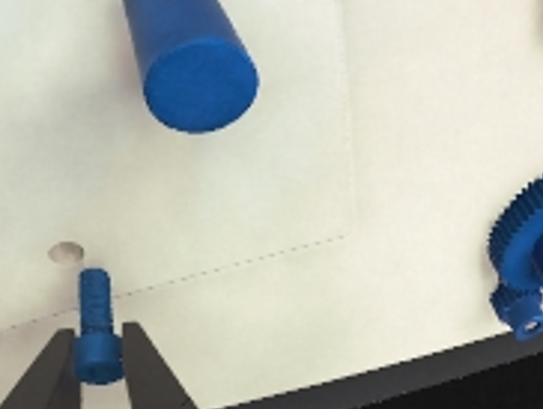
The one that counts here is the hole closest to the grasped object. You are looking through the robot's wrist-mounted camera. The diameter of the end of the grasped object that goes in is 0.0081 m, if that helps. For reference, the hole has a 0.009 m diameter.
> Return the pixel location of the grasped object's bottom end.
(94, 276)

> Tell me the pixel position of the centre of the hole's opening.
(66, 254)

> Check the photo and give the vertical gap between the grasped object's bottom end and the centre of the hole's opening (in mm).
6.2 mm

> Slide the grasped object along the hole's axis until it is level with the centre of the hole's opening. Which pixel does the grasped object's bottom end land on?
(93, 258)

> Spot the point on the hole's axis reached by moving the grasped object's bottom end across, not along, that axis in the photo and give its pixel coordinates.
(67, 272)

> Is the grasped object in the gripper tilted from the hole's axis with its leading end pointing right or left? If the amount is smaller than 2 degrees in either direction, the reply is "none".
none

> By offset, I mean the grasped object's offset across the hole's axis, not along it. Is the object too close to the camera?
No.

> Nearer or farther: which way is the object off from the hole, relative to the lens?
Farther

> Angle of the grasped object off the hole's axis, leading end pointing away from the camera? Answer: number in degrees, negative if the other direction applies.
-3.3
